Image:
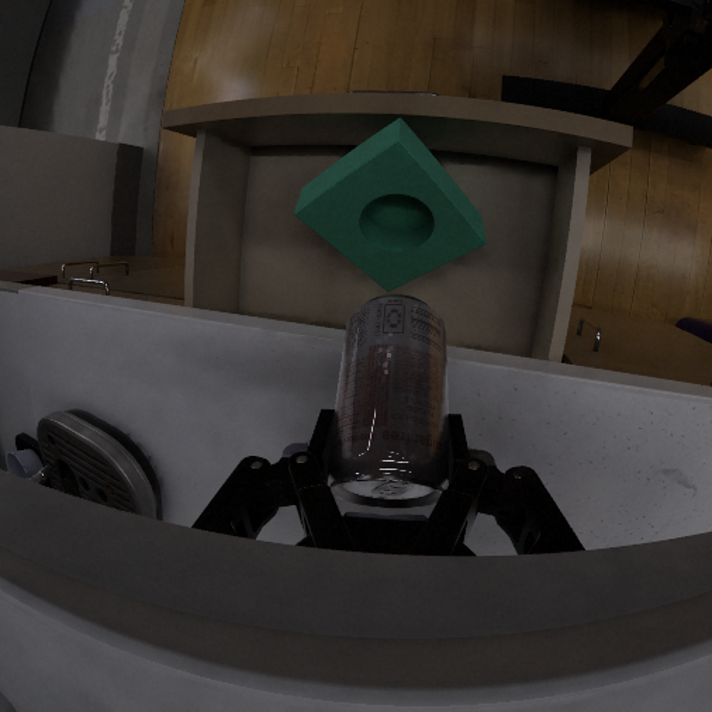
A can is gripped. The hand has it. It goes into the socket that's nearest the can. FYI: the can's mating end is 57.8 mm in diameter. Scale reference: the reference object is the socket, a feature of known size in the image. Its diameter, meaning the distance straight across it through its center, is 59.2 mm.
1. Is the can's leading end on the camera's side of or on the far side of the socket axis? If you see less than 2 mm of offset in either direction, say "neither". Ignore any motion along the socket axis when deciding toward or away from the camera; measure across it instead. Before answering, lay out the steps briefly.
Leading end at (396, 319), socket at (396, 224)
Gap along the axis ≈ 106.1 mm
Pushed straight in, it lands at (401, 209)
Its miss has a component of 15.1 px towards the camera
Scale that way ≈ 1.0 px/mm
Offset = 15.1 / 1.0 = 15.1 mm
=> camera's side
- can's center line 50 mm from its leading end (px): (392, 394)
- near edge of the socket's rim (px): (398, 193)
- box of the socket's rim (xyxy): [359, 194, 434, 251]
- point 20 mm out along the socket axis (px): (395, 241)
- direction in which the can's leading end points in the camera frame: [0.03, -0.82, 0.57]
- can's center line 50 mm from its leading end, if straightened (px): (394, 395)
